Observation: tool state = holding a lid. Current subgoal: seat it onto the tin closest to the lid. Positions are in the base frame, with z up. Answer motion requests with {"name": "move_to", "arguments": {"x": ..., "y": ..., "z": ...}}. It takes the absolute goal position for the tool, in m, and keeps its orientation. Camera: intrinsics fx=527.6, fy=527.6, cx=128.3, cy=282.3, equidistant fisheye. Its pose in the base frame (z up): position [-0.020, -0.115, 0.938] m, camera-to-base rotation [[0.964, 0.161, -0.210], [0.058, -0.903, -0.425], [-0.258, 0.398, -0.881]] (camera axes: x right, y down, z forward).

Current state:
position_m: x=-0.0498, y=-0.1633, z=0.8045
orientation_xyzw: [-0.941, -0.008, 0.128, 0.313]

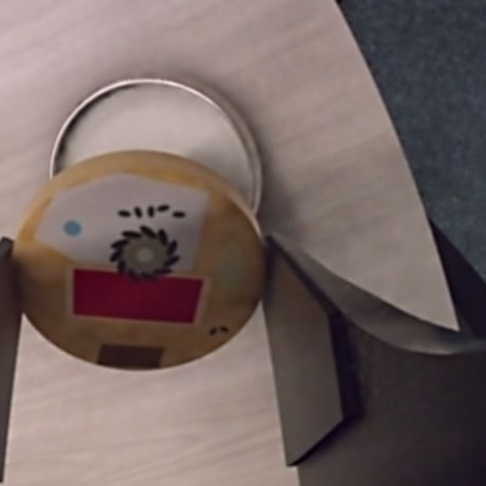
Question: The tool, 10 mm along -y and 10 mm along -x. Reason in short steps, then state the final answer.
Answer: Now at x=-0.0498, y=-0.1633, z=0.8045
Move by x=-0.0100, y=-0.0100, z=0.0000
x: -0.0498 - 0.0100 = -0.0598
y: -0.1633 - 0.0100 = -0.1733
z: 0.8045 + 0.0000 = 0.8045
=> {"name": "move_to", "arguments": {"x": -0.0598, "y": -0.1733, "z": 0.8045}}
